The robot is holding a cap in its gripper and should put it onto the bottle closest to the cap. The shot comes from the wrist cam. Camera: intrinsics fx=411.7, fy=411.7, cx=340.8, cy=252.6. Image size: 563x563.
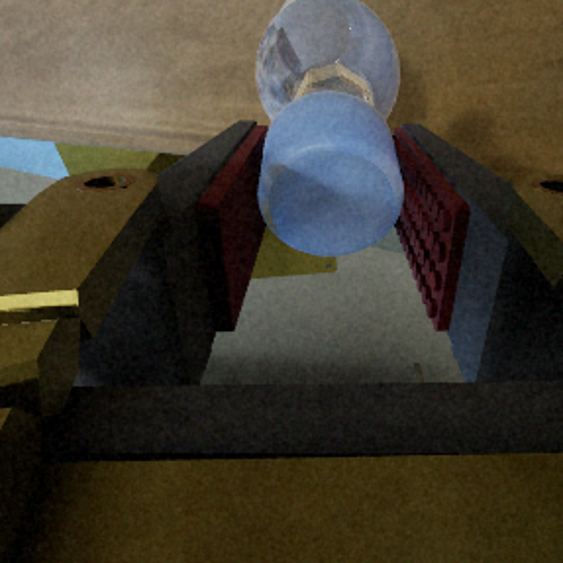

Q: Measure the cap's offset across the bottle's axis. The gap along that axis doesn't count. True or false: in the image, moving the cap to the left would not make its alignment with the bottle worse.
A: False
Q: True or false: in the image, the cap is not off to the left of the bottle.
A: False
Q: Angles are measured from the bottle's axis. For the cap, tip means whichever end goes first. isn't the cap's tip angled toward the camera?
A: yes
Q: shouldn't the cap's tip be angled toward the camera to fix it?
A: no
